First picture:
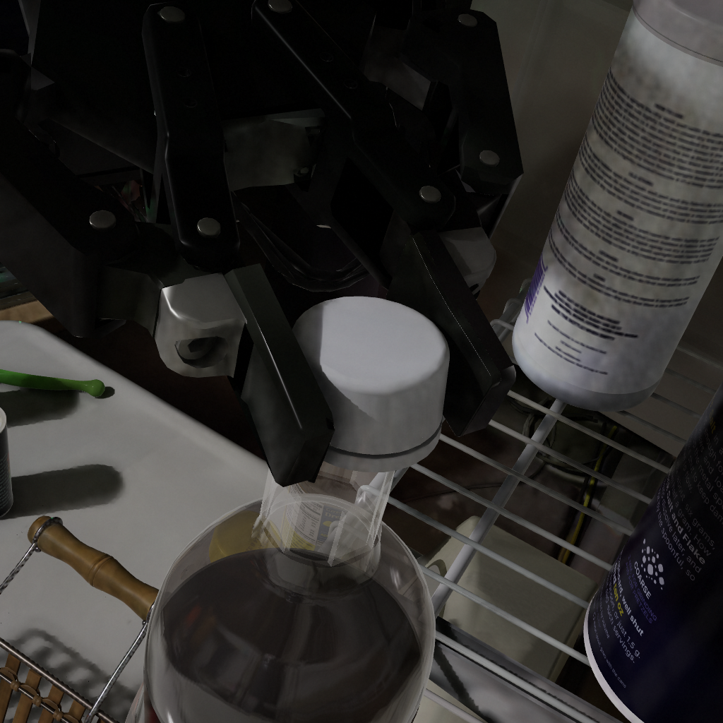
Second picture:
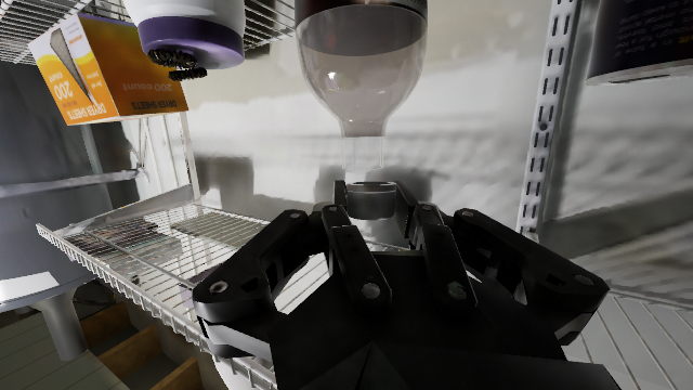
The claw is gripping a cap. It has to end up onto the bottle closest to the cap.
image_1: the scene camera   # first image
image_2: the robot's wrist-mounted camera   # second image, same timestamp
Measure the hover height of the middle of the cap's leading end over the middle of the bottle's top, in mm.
9.9 mm

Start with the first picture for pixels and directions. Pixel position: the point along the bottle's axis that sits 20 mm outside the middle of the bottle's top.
(351, 393)

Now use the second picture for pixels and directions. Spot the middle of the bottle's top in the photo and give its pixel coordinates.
(362, 167)

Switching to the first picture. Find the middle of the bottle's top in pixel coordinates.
(334, 462)

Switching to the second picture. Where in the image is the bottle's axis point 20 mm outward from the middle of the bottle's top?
(363, 198)

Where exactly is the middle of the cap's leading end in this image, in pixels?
(371, 183)

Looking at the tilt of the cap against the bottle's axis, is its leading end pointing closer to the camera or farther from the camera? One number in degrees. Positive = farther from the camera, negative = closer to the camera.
7

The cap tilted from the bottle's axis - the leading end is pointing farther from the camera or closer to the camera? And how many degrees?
farther, 7°

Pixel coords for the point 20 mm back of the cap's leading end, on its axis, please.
(371, 214)

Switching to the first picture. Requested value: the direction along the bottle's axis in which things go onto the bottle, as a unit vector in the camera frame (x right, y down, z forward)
[-0.18, 0.73, 0.66]

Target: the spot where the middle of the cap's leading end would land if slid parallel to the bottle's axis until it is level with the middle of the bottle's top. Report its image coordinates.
(353, 452)

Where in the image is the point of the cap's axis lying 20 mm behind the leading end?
(372, 338)

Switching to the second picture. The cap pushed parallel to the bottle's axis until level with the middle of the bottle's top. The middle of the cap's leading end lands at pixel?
(371, 167)

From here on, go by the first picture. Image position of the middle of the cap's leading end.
(362, 419)

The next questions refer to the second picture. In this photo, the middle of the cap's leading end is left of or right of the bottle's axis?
right
